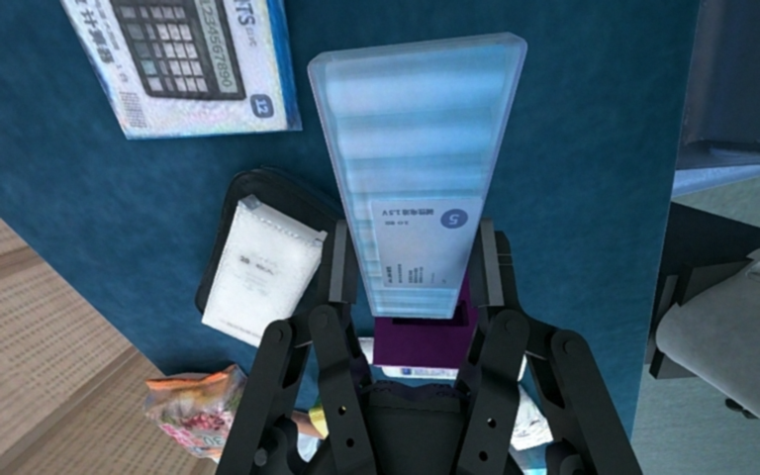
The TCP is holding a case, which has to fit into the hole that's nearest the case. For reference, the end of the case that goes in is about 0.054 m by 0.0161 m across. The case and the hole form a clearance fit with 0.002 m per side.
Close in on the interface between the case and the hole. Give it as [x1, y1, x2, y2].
[270, 10, 670, 410]
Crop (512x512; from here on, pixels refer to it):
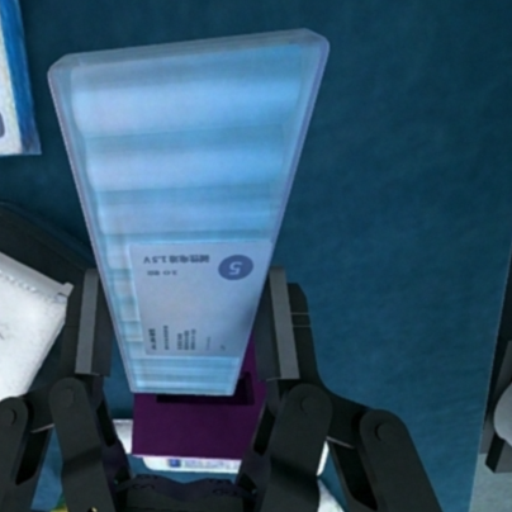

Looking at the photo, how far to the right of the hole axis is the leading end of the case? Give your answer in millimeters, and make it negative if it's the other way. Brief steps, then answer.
Leading end at [181, 381], hole at [203, 386]
Gap along the axis ≈ 20.1 mm
Pushed straight in, it lands at [180, 389]
Its miss has a component of 23.4 px to the left
Scale that way ≈ 1.67 px/mm
Offset = 23.4 / 1.67 = 14.0 mm
=> -14.0

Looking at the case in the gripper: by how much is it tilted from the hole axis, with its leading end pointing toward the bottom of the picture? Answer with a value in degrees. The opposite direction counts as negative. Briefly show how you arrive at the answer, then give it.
Leading end at [181, 381]
50 mm back along its center line: [180, 327]
If it were straight, that would be at [184, 351]
The difference has a component of 24.6 px toward the top of the picture
At about 2.27 px/mm, that's 24.6 / 2.27 = 10.8 mm
Its tail end leans asin(10.8 / 50) = 12° that way, so its leading end points toward the bottom of the picture
=> 12
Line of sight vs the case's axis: 26°
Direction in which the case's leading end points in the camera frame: [0.10, 0.68, 0.73]
